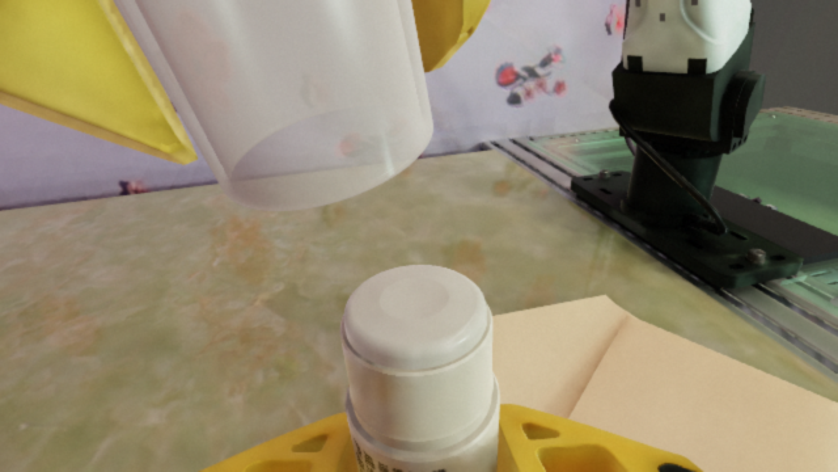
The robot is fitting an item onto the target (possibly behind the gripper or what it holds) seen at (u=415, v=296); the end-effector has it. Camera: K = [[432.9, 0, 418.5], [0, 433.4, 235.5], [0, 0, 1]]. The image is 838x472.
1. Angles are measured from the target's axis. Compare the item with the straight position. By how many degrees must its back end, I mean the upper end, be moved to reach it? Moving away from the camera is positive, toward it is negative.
+10°
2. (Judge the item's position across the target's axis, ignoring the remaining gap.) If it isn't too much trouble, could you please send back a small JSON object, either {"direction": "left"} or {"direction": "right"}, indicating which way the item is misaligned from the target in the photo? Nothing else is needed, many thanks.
{"direction": "left"}
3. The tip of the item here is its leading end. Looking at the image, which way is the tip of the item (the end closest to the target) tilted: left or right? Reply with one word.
right
